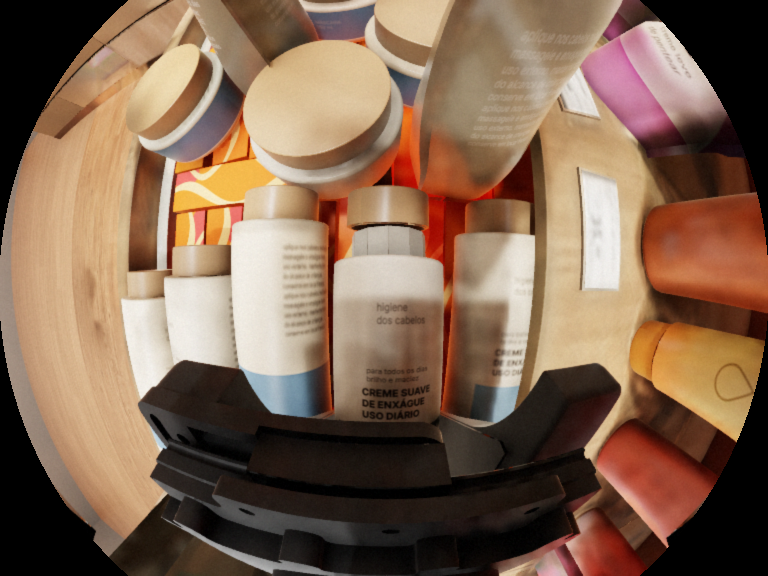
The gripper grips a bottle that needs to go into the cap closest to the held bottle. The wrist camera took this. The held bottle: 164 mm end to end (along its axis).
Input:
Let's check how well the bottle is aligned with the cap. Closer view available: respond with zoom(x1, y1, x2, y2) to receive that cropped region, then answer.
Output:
zoom(250, 160, 550, 460)
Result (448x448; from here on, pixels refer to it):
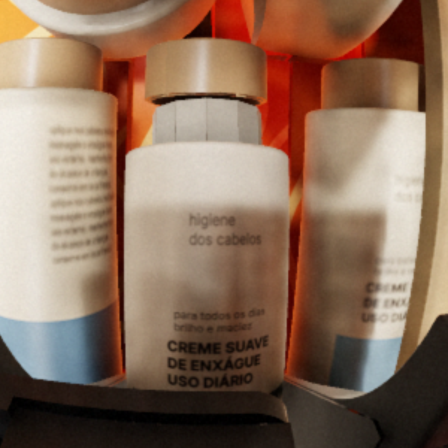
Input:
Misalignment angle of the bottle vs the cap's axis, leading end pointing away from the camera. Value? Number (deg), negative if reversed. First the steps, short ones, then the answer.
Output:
Leading end at [207, 114]
50 mm back along its center line: [206, 252]
If it were straight, that would be at [205, 248]
The difference has a component of 5.9 px toward the camera
At about 0.68 px/mm, that's 5.9 / 0.68 = 8.7 mm
Its rear end leans asin(8.7 / 50) = 10° that way, so its leading end points away from the camera
Answer: 10
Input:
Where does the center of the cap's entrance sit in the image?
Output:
[205, 102]
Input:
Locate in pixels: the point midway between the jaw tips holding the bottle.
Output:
[201, 383]
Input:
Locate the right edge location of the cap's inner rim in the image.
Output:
[260, 103]
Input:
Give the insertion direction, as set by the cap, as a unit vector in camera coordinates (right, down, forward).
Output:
[0.01, -0.99, -0.10]
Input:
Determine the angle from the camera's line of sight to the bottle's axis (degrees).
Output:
75
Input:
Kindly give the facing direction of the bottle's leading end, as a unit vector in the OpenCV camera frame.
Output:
[0.01, -1.00, 0.07]
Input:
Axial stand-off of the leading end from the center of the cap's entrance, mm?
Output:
4.5 mm
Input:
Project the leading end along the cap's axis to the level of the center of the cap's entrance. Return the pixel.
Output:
[207, 101]
